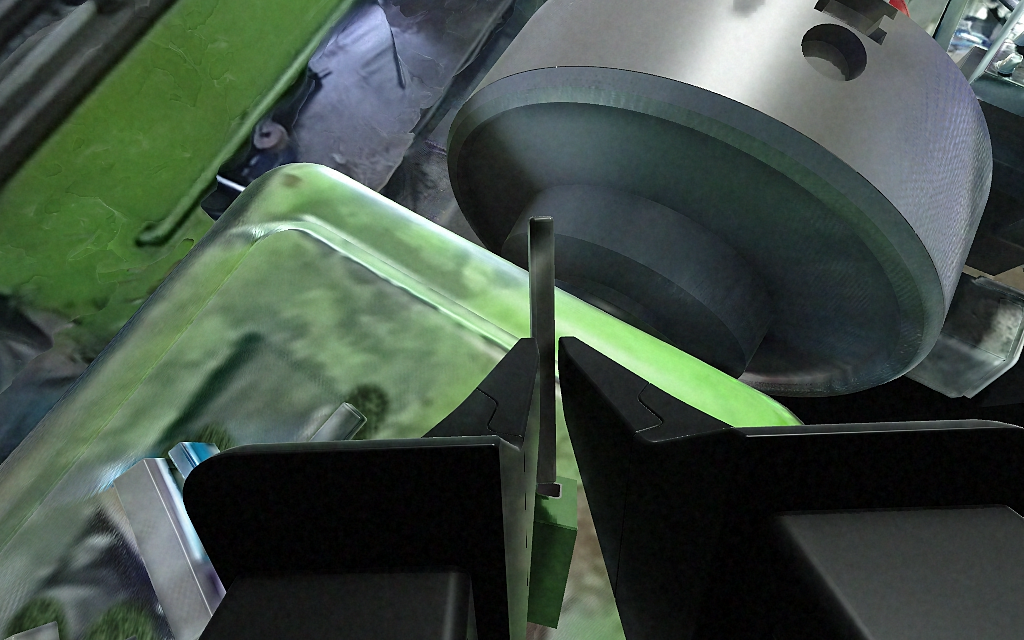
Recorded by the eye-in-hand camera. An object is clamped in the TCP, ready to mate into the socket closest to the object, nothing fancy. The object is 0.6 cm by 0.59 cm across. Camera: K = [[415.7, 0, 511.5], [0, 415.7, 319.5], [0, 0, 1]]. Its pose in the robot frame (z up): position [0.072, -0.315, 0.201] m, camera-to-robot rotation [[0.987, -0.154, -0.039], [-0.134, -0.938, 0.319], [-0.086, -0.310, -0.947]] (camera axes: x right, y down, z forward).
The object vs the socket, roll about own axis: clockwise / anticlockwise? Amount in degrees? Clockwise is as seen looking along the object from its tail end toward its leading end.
Anticlockwise, 12 deg
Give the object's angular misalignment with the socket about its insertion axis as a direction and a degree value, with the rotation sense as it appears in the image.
anticlockwise 12 deg
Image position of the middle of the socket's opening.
[548, 488]
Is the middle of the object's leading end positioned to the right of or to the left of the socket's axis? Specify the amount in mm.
Left, 1.5 mm
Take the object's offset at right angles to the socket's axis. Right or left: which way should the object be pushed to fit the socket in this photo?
It should be pushed to the right.
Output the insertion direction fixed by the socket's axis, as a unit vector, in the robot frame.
[-0.30, -0.81, -0.50]
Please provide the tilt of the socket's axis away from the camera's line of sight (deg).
56 deg
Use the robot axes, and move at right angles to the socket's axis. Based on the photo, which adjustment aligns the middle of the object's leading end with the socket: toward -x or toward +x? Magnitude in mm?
+x, 2.1 mm
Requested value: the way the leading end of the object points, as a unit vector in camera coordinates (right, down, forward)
[0.03, 0.97, 0.24]
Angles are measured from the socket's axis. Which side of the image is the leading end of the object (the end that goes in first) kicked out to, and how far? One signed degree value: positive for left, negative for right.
-10°
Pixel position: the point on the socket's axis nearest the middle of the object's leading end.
[551, 472]
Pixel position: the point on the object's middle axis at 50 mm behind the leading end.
[542, 309]
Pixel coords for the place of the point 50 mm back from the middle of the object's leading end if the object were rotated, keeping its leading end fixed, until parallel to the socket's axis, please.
[575, 311]
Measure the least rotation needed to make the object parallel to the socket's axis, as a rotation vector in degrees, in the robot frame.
[0, 5, -9]
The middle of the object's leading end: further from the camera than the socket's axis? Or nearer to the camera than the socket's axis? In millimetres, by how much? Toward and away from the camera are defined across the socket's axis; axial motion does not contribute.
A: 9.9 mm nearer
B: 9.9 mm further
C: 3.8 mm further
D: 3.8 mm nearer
D
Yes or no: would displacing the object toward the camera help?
No
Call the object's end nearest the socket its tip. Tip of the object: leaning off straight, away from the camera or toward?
Away
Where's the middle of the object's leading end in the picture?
[545, 478]
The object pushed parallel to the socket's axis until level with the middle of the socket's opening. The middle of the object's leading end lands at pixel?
[542, 495]
